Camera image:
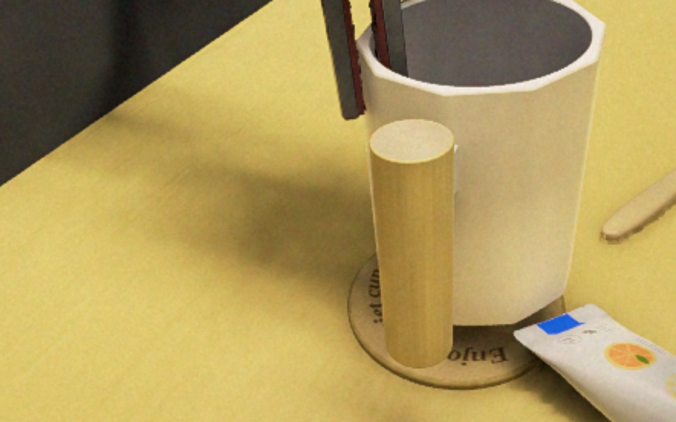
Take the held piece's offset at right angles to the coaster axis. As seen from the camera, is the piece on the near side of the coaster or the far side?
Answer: far
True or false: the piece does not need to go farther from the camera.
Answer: True
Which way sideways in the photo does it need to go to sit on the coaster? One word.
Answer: left
